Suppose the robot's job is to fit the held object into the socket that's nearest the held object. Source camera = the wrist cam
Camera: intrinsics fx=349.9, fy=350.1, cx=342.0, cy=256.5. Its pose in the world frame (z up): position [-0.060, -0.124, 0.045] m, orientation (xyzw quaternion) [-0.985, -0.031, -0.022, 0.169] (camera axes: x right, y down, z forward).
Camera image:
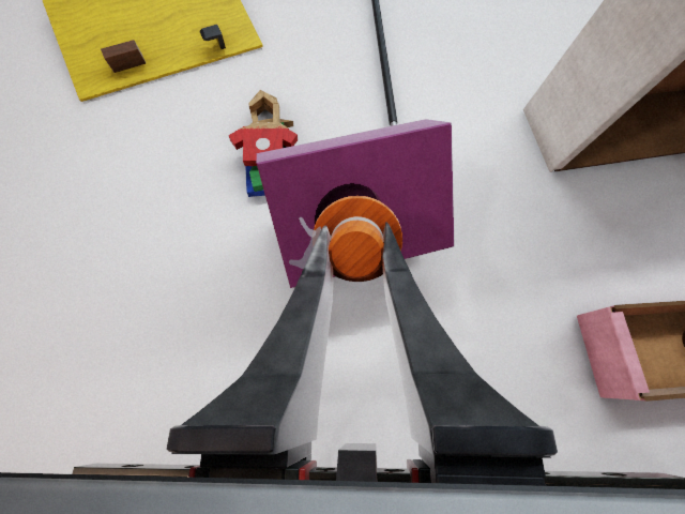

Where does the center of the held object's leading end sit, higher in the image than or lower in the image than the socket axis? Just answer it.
Higher

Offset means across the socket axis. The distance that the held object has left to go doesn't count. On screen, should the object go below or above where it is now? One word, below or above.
below

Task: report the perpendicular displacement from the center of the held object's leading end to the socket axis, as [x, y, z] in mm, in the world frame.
[6.5, -2.0, -3.8]

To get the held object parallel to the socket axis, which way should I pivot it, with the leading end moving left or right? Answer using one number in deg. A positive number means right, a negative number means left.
-16

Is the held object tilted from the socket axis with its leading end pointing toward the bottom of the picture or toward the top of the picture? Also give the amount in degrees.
Down, 1°

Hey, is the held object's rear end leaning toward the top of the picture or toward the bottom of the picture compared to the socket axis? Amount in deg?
Up, 1°

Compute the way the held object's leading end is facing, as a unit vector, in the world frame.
[0.06, 0.68, -0.73]

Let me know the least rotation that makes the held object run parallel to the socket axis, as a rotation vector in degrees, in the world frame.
[0, 12, 11]

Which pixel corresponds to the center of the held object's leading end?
(357, 239)

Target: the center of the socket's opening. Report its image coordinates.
(350, 219)

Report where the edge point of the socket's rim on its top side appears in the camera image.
(350, 183)

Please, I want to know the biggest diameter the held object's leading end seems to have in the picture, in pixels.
89 px

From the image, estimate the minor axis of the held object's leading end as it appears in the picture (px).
83 px

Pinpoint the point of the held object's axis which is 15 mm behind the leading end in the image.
(356, 253)

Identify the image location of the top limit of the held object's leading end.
(358, 195)

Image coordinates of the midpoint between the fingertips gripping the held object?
(356, 234)

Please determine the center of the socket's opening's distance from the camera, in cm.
18.1 cm

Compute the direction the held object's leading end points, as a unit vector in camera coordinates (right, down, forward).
[0.06, -0.40, 0.92]

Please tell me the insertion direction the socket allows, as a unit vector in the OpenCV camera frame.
[-0.21, -0.41, 0.89]

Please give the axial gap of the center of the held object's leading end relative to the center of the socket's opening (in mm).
38.8 mm

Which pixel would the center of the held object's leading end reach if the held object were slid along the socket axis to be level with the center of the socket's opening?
(338, 211)

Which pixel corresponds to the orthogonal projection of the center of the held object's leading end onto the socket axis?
(371, 248)
